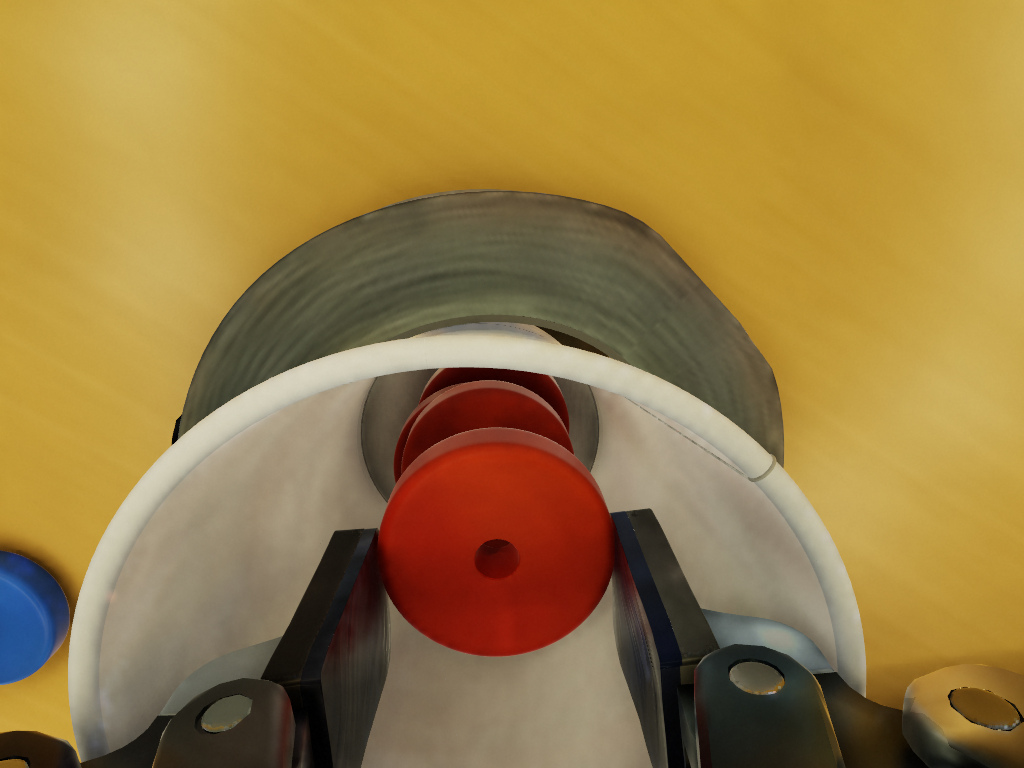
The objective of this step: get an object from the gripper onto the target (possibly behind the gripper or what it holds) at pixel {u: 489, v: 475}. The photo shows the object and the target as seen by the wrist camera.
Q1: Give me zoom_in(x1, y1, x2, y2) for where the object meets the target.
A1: zoom_in(360, 200, 800, 640)
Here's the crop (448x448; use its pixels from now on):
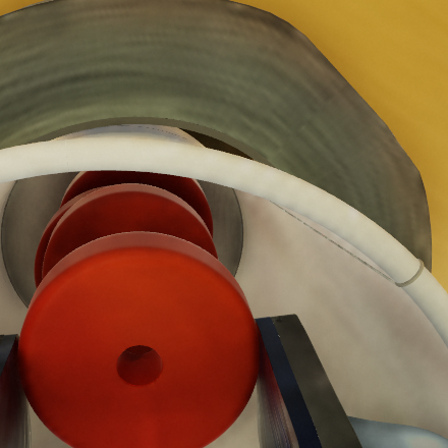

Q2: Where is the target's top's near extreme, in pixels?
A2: [129, 194]

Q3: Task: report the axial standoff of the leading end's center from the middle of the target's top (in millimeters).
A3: 29.9

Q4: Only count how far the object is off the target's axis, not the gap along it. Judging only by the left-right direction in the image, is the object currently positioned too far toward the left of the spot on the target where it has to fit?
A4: No

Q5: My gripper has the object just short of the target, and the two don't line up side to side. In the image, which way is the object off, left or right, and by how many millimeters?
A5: Right, 1.1 mm

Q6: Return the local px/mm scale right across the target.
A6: 4.9

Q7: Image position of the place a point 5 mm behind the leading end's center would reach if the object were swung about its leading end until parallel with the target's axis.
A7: [139, 349]

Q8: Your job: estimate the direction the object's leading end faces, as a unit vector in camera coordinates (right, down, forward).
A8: [-0.03, -0.28, 0.96]

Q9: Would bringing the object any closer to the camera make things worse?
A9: Yes

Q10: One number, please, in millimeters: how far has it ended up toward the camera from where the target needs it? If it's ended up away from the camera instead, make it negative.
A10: +2.7 mm

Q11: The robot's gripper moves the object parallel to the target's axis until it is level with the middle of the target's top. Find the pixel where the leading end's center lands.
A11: [136, 267]

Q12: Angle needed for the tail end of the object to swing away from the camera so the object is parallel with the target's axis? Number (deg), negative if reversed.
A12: -1.3

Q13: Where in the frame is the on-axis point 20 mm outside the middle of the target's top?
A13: [132, 323]

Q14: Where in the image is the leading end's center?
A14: [139, 334]

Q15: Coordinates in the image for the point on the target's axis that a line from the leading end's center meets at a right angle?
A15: [132, 350]

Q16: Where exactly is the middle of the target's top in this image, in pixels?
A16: [131, 280]

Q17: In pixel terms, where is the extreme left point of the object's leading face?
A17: [26, 337]

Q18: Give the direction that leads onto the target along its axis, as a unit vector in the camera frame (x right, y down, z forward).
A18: [-0.04, -0.26, 0.97]
